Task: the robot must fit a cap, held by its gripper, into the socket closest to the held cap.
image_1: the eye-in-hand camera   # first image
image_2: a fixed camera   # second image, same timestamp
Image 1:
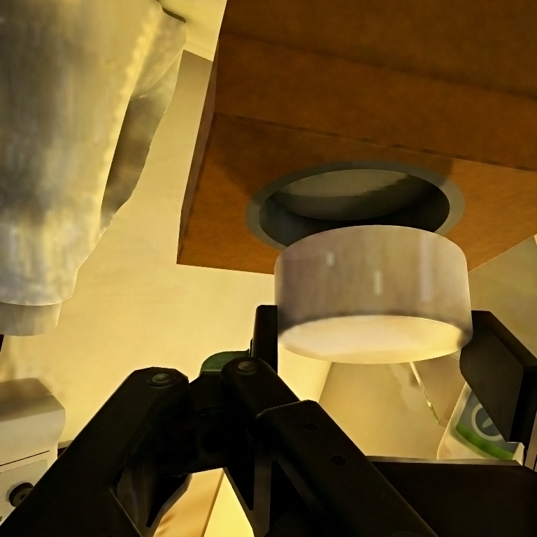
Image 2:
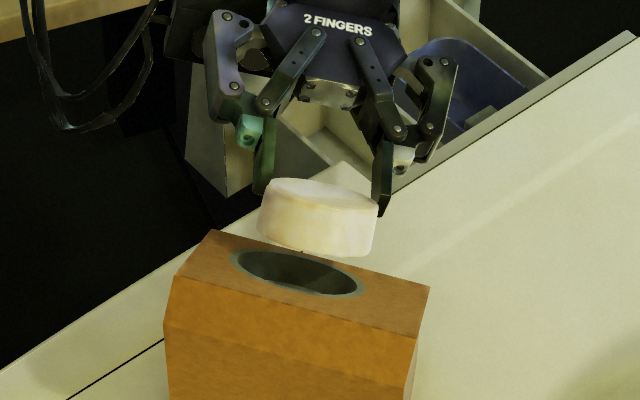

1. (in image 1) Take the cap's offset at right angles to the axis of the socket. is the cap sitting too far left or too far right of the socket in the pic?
too far right
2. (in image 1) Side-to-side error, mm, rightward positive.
4.5 mm
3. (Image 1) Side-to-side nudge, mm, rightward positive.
-4.5 mm
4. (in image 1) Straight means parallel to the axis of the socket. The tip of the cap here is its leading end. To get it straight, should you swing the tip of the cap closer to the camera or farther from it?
closer
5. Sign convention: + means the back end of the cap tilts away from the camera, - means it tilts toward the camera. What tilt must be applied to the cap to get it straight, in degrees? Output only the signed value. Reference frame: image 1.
+2
